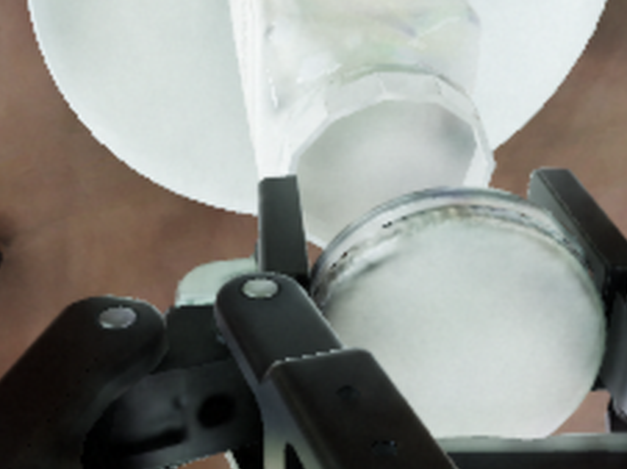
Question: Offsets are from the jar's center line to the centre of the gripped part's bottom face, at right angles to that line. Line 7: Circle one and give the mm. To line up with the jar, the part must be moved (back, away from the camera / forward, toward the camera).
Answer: Back, away from the camera, 3.0 mm
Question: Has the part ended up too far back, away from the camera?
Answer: No
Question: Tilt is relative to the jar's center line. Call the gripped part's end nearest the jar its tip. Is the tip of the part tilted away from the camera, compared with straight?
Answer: Yes
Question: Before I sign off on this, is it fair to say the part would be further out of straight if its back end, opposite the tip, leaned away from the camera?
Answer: No
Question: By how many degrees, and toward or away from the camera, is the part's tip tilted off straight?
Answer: 16 degrees, away from the camera.
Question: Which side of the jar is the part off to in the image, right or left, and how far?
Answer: Right, 1.7 mm
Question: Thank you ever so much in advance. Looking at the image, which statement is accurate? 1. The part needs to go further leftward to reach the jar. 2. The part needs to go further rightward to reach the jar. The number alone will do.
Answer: 1
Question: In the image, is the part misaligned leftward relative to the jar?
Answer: No
